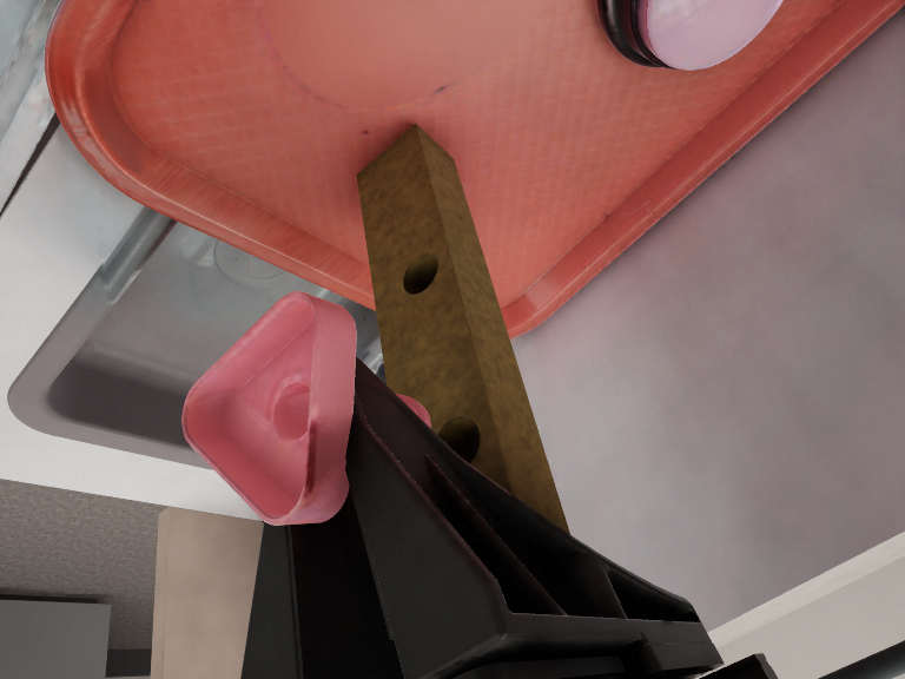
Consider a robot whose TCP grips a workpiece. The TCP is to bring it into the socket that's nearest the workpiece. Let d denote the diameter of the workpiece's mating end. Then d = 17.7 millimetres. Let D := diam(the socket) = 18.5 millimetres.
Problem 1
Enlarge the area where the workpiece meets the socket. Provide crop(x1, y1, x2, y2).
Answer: crop(160, 210, 560, 610)
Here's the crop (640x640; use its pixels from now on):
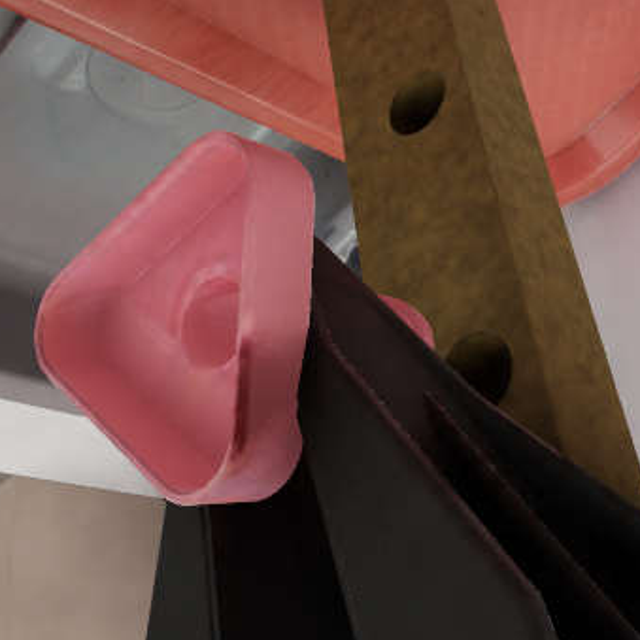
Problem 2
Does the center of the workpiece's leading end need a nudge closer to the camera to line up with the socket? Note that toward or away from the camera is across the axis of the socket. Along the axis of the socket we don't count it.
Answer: No
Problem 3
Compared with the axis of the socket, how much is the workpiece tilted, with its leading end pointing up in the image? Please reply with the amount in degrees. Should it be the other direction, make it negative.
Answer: +8
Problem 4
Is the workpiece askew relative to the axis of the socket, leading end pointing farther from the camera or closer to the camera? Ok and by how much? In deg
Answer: 9° farther
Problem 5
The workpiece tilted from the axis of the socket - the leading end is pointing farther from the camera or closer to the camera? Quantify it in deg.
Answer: 9° farther
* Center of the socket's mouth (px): [475, 374]
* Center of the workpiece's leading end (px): [402, 349]
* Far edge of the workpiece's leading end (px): [371, 338]
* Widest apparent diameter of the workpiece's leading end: 86 px
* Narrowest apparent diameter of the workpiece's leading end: 67 px
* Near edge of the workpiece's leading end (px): [435, 361]
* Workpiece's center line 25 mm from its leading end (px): [308, 336]
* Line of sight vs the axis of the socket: 41°
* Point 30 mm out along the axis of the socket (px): [373, 333]
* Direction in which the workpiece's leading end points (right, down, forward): [0.55, 0.21, 0.81]
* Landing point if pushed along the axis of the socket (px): [485, 382]
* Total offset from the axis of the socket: 0.0035 m
